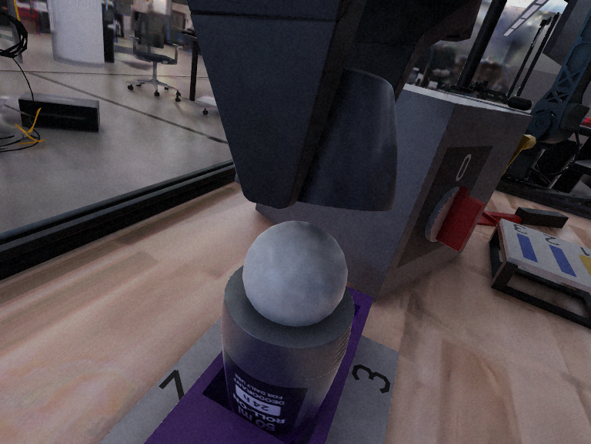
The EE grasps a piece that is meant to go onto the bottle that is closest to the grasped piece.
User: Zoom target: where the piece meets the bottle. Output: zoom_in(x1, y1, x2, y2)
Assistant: zoom_in(160, 20, 440, 300)
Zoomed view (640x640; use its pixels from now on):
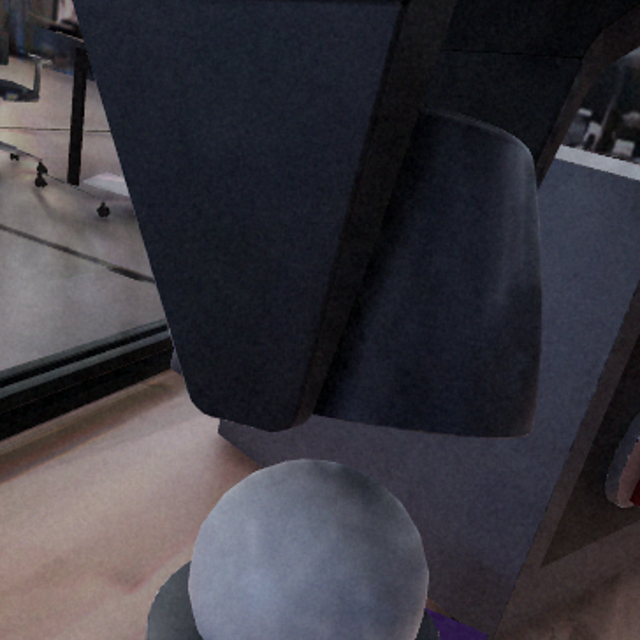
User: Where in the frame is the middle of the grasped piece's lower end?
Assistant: (350, 394)
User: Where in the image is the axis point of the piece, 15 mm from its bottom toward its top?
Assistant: (372, 273)
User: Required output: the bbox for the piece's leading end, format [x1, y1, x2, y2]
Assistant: [171, 361, 531, 439]
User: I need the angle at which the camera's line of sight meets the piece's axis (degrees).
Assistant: 83
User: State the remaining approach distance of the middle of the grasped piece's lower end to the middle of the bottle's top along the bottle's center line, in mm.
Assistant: 11.7 mm
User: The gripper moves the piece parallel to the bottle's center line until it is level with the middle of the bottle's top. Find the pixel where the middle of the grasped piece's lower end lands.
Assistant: (330, 474)
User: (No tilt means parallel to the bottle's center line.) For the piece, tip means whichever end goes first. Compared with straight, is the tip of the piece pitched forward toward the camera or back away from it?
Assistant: The tip is pitched forward toward the camera.
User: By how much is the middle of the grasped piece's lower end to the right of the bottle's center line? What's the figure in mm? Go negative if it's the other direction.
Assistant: -0.5
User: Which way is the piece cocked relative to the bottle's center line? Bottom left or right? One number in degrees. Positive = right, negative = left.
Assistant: 4
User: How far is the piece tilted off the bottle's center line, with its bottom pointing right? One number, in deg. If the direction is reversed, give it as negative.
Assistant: 4
